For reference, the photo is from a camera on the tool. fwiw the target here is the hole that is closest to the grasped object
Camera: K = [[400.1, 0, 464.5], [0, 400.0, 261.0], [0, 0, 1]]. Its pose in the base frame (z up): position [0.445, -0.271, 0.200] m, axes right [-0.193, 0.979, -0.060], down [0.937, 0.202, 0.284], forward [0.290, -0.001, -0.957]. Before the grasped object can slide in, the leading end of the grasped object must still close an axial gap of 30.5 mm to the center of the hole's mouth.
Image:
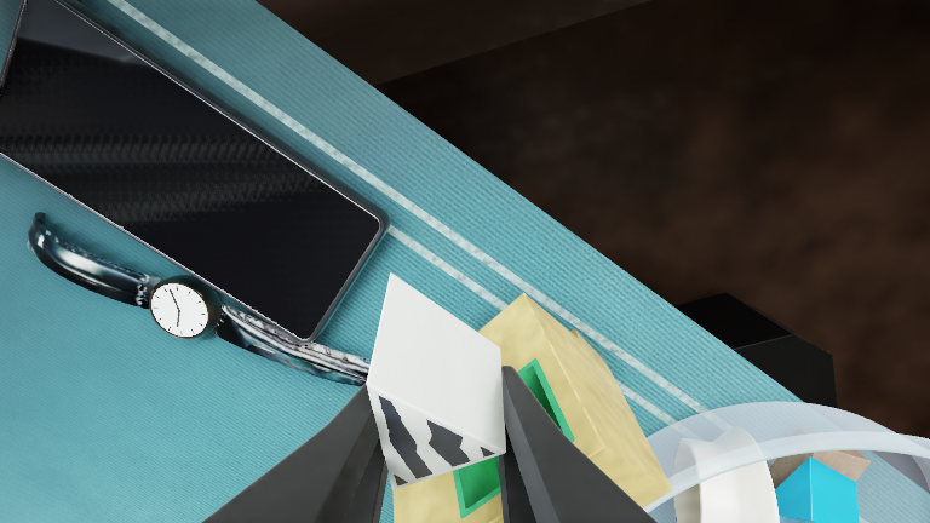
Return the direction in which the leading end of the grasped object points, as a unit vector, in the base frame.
[0.52, 0.77, -0.36]
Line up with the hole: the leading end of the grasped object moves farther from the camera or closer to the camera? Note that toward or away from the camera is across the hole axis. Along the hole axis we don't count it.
farther
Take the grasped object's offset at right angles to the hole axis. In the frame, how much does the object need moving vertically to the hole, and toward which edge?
3 mm, toward the top edge
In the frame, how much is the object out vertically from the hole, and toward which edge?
3 mm, toward the bottom edge
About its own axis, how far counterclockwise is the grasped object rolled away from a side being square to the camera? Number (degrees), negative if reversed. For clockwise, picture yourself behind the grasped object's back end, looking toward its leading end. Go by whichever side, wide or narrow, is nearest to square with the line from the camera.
33.5
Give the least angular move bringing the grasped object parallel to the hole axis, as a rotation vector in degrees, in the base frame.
[0, 0, 0]
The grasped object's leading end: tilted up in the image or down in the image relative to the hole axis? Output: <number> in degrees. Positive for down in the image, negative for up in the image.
-0.2
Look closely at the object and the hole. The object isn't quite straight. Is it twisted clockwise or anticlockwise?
clockwise
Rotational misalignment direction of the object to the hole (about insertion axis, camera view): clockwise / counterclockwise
clockwise
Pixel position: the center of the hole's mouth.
(501, 433)
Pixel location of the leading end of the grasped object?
(447, 418)
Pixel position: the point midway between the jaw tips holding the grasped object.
(448, 380)
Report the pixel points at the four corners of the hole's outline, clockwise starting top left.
(450, 428), (532, 364), (566, 439), (465, 510)
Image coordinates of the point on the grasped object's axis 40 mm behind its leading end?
(326, 358)
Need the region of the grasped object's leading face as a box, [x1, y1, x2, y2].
[393, 347, 507, 491]
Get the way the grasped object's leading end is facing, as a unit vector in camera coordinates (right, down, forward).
[0.68, 0.54, 0.50]
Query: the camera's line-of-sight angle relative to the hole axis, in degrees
43.6°
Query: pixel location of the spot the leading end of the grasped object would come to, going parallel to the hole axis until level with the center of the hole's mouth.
(514, 452)
